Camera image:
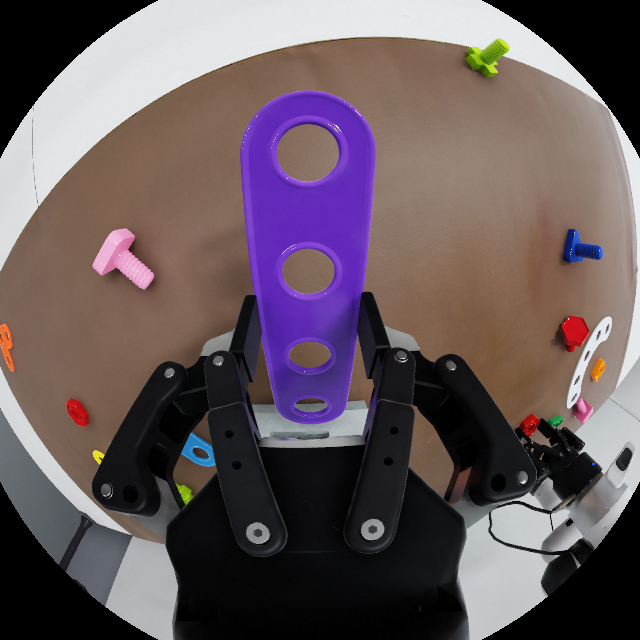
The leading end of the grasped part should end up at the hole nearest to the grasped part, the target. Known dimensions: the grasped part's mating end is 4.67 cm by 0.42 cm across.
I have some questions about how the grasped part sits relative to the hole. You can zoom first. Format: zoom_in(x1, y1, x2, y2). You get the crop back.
zoom_in(140, 150, 460, 470)
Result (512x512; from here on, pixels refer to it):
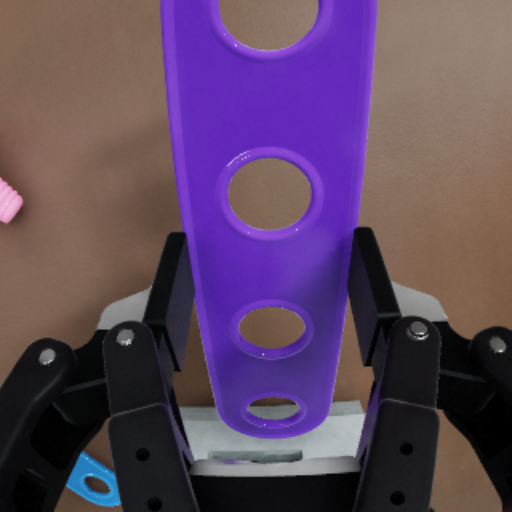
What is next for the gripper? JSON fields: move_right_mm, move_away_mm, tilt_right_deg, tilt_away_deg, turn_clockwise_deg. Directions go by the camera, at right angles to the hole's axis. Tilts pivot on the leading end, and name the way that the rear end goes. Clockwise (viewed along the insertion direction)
{"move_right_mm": -11.3, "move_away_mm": -5.5, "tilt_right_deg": -2, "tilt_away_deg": -4, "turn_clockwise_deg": -1}
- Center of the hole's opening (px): [254, 457]
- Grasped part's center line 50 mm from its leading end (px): [273, 376]
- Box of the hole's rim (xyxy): [206, 448, 303, 463]
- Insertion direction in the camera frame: [0.00, 0.75, 0.66]
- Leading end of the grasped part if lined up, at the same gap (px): [253, 448]
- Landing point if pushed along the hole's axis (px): [274, 445]
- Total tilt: 5 deg
